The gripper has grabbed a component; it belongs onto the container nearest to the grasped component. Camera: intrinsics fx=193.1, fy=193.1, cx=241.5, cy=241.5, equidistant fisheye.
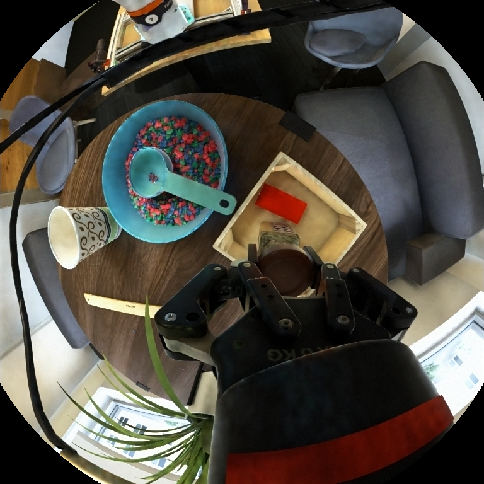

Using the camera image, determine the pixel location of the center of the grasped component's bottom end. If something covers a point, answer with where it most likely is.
(282, 269)

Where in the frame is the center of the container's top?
(280, 262)

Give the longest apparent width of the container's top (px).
41 px

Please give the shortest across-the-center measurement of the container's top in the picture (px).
38 px

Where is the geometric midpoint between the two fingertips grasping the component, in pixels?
(278, 253)

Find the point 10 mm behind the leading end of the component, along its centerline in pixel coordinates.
(284, 276)

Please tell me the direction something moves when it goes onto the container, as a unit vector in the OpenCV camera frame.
[0.09, -0.25, 0.96]

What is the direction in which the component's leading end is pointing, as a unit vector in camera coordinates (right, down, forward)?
[0.06, -0.36, 0.93]

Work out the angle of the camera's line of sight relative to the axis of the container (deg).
21°

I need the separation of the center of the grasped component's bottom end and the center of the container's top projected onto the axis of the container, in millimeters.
21.7 mm

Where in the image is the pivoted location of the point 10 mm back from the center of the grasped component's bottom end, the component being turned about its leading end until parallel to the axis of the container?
(284, 275)

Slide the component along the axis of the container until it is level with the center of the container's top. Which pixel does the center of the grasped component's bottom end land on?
(280, 260)

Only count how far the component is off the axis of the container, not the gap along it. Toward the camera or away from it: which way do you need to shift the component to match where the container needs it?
Away

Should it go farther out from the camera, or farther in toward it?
Farther out from the camera, 2.0 mm.
